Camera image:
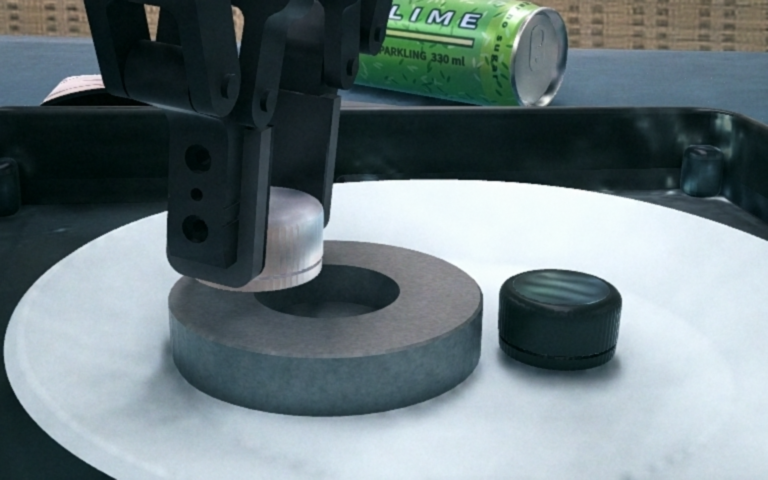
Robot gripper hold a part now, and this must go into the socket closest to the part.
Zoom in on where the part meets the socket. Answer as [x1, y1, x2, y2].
[60, 50, 480, 470]
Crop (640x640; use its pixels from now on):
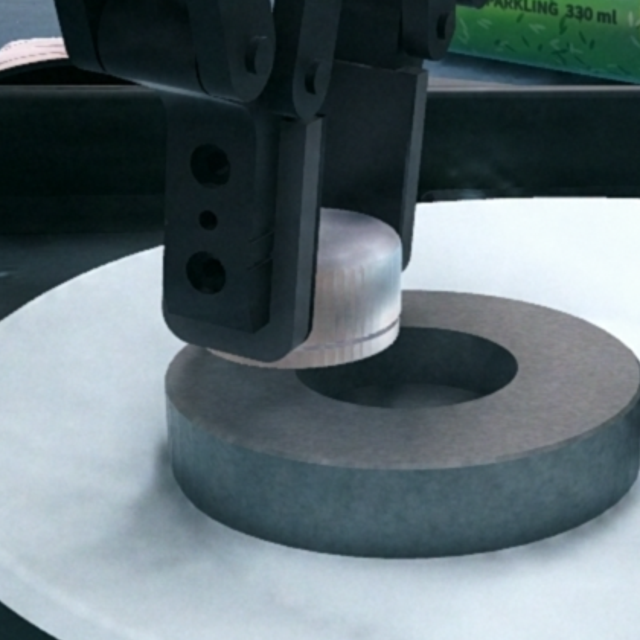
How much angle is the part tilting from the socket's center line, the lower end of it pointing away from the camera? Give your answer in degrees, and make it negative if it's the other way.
0
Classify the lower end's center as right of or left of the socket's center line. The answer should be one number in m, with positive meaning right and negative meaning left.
-0.0171
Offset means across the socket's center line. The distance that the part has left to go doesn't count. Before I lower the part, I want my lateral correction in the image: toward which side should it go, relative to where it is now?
The right.
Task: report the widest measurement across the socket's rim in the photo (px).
223
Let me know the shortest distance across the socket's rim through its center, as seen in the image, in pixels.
81
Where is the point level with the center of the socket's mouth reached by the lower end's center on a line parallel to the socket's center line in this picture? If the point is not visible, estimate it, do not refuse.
x=300, y=349
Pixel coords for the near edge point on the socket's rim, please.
x=411, y=408
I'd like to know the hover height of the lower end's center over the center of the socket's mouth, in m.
0.0029
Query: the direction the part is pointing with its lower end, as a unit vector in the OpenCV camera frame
[-0.01, 0.95, 0.32]
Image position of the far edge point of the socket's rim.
x=403, y=326
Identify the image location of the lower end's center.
x=299, y=333
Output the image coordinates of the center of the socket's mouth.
x=406, y=365
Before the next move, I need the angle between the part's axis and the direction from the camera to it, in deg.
70
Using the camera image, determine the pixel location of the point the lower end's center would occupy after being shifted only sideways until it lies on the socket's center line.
x=406, y=348
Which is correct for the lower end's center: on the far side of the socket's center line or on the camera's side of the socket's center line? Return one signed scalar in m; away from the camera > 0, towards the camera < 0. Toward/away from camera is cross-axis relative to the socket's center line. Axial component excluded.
0.0076
